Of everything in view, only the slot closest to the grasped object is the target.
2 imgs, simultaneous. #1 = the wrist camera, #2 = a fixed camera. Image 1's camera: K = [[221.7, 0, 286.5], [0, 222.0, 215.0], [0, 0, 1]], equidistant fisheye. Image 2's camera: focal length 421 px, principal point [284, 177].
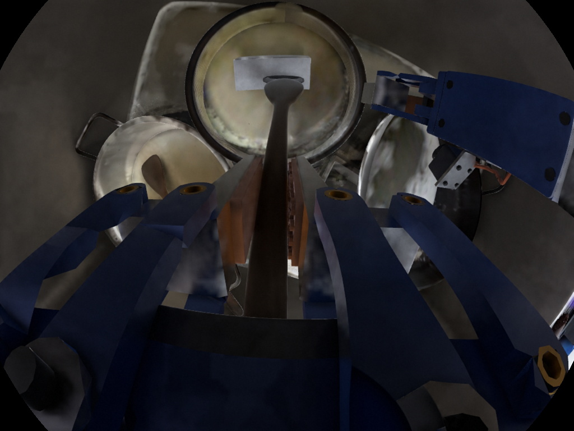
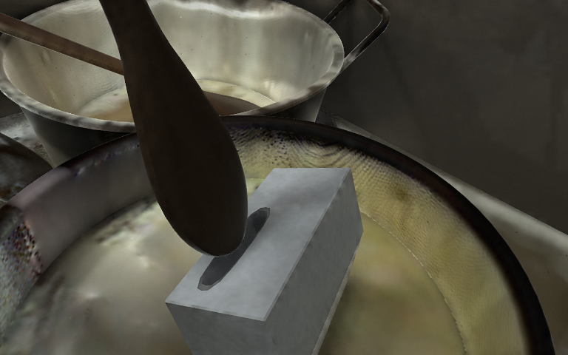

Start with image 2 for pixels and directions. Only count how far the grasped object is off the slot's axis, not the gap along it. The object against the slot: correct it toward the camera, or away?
away

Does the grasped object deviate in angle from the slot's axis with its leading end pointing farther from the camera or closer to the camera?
closer

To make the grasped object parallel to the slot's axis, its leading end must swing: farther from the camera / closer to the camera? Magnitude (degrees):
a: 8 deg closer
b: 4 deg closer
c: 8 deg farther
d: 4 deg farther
d

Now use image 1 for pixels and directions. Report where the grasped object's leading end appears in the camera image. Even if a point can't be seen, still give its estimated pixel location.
[284, 80]

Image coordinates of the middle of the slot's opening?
[283, 79]

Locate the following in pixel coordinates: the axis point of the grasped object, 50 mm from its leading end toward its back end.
[283, 95]

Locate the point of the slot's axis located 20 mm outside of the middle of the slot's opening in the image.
[283, 83]

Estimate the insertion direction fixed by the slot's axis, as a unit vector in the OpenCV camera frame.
[0.00, -0.72, 0.69]

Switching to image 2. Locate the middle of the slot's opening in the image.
[237, 244]

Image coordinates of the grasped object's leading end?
[234, 246]

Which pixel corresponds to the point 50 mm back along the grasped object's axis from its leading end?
[172, 114]

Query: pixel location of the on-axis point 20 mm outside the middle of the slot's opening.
[219, 196]

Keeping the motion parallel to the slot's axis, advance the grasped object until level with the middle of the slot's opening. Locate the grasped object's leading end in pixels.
[234, 247]

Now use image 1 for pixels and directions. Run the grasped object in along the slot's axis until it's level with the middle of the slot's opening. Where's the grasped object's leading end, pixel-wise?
[284, 79]
